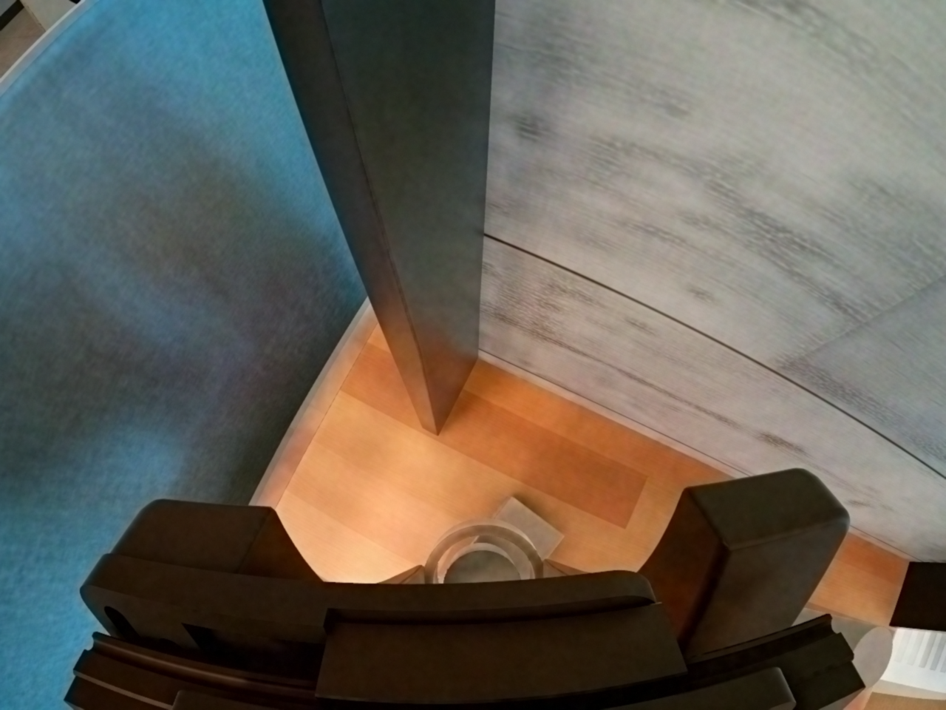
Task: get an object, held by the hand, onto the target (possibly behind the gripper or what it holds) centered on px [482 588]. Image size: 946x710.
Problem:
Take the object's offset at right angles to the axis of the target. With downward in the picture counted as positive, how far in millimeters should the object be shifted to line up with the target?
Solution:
+6.8 mm
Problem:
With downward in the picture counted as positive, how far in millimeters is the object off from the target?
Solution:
-6.8 mm
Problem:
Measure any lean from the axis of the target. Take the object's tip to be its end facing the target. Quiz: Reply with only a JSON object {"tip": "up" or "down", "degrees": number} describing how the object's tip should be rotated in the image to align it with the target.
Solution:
{"tip": "down", "degrees": 6}
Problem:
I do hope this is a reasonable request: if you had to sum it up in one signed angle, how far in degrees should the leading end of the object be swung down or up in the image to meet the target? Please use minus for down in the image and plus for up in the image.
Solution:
-6°
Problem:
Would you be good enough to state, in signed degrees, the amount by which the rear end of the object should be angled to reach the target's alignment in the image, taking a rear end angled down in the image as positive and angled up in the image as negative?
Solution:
-6°
